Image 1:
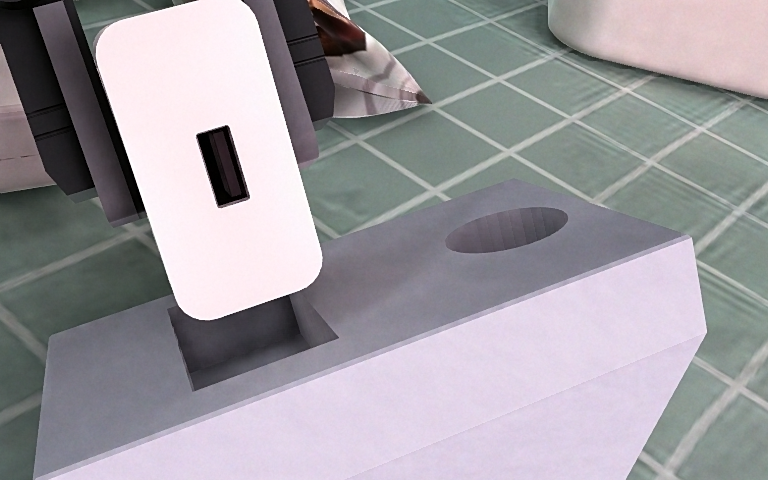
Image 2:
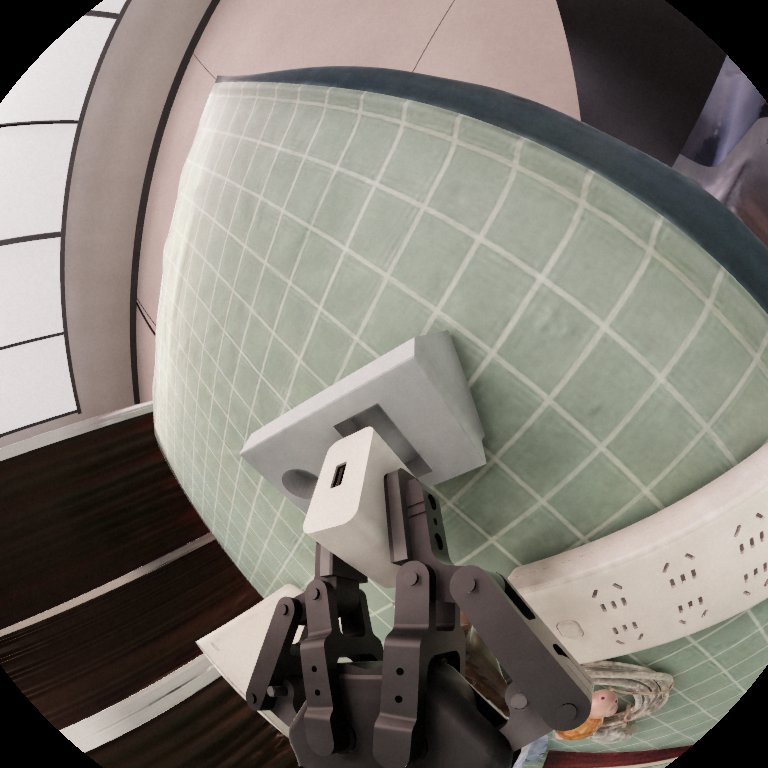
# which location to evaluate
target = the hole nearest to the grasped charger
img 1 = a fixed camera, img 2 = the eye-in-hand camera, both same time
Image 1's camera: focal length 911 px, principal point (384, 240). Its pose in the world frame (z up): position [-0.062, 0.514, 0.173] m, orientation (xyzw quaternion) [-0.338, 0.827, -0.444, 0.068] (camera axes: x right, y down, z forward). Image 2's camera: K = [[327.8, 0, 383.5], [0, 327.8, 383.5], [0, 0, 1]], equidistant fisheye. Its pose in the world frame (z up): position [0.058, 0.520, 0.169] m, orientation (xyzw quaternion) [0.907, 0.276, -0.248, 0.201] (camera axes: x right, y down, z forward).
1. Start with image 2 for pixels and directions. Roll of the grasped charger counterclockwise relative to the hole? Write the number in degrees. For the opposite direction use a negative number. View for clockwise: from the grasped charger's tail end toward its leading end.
0
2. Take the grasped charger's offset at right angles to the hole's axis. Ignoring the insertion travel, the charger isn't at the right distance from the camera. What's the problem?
It's too far from the camera.
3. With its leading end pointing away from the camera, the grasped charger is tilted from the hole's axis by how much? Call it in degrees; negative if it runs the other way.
0
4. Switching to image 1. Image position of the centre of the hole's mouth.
(243, 321)
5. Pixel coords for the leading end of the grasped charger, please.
(236, 269)
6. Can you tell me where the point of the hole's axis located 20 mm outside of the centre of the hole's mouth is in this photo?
(212, 225)
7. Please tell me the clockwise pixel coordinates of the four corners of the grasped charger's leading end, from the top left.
(169, 258), (266, 227), (320, 283), (195, 325)
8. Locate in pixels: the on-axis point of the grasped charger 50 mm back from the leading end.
(156, 12)
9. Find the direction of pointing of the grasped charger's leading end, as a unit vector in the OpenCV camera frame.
[0.24, 0.93, 0.29]
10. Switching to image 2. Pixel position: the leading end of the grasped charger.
(382, 468)
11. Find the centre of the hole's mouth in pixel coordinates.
(384, 450)
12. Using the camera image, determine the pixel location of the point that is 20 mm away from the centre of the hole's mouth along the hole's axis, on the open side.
(381, 480)
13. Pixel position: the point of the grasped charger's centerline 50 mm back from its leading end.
(369, 561)
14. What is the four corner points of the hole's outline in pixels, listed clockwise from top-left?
(332, 426), (377, 403), (433, 471), (390, 487)
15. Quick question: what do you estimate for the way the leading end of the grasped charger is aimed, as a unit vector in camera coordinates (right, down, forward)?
[0.10, -0.51, 0.85]
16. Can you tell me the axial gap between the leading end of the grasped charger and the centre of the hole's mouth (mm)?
10 mm
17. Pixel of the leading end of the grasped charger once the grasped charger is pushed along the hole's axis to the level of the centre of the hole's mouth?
(384, 455)
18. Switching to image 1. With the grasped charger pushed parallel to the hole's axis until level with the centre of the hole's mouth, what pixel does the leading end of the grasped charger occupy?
(250, 314)
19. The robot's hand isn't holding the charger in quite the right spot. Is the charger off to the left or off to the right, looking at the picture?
It's off to the right.
